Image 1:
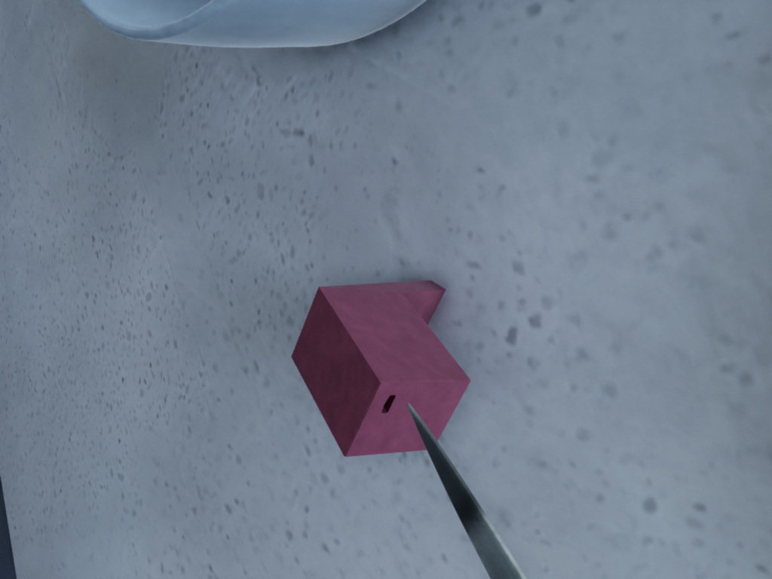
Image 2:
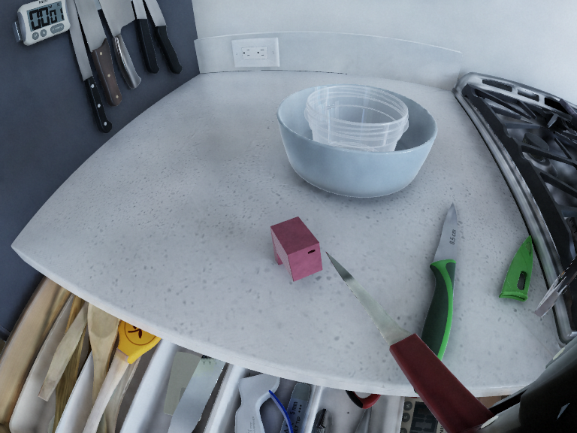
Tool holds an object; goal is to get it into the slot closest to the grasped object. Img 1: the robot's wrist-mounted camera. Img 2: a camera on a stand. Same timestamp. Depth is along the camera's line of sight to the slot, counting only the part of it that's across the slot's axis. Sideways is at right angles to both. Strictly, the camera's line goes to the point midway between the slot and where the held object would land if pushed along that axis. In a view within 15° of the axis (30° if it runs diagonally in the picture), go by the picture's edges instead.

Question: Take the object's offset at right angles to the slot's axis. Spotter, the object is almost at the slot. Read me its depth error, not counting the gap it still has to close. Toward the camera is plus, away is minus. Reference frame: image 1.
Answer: +6.2 mm
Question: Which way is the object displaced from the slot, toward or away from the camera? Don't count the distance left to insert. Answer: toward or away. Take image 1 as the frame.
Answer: toward
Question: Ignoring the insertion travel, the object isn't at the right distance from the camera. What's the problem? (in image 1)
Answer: It's too close to the camera.
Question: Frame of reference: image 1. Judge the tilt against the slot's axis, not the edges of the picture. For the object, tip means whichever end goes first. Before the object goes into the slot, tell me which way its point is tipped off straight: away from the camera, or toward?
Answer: Away
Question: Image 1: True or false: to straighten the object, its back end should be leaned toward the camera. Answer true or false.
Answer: false
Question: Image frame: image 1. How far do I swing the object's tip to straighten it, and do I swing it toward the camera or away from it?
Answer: 2.6°, toward the camera
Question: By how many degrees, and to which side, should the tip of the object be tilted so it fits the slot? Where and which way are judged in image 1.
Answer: 3.8° to the left
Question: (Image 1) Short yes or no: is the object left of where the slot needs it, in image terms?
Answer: No
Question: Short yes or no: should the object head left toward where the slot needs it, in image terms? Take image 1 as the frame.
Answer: Yes
